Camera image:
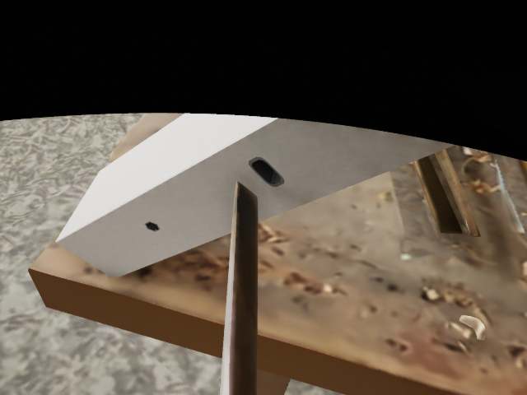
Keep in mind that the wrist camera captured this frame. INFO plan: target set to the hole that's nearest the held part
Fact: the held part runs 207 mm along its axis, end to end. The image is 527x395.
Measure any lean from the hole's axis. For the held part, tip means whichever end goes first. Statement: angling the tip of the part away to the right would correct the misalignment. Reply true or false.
true

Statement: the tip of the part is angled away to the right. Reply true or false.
false

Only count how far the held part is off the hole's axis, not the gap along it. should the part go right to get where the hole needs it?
yes

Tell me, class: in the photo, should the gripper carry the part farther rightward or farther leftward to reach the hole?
It should carry it farther rightward.
